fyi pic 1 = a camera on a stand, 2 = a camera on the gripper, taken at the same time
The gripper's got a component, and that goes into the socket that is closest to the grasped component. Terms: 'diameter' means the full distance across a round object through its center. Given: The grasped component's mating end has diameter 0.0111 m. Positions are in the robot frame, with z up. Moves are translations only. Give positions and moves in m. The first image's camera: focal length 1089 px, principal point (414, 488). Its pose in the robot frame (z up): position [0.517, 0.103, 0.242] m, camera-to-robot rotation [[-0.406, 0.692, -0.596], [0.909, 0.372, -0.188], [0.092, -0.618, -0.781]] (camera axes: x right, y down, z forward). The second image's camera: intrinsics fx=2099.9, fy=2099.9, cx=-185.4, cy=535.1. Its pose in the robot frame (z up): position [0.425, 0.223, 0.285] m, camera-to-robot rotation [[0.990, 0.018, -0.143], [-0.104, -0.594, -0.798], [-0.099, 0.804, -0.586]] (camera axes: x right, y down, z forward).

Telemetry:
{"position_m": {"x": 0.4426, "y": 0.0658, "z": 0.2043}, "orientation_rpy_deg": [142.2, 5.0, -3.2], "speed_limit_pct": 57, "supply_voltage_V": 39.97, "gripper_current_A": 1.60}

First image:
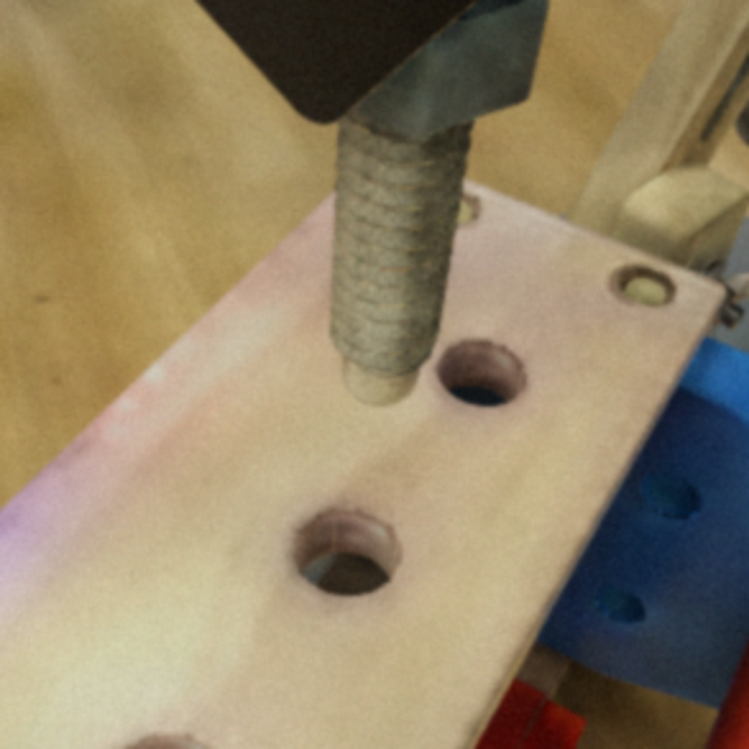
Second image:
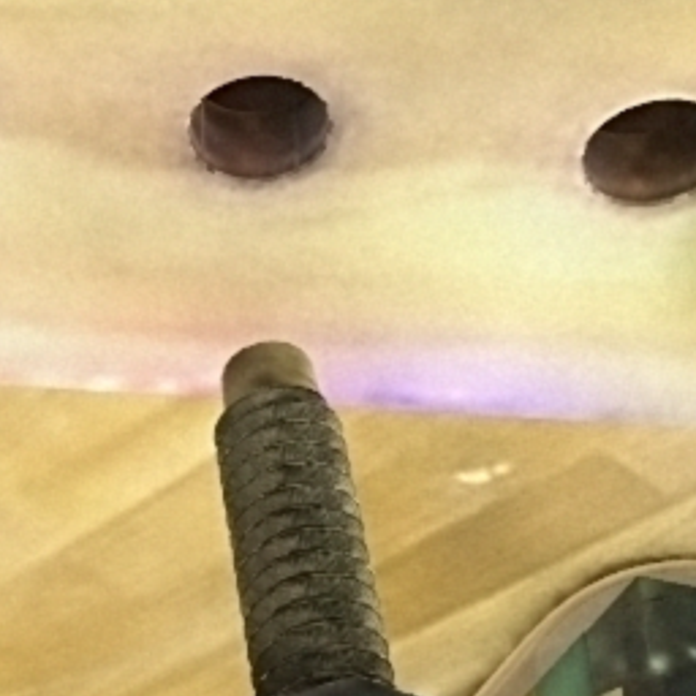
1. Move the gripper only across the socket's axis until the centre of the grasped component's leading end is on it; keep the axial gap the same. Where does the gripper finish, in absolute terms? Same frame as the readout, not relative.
{"x": 0.4429, "y": 0.0637, "z": 0.2043}
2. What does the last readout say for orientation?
[142.2, 5.0, -3.2]
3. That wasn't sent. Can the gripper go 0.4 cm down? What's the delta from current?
{"x": 0.0000, "y": 0.0000, "z": -0.0040}
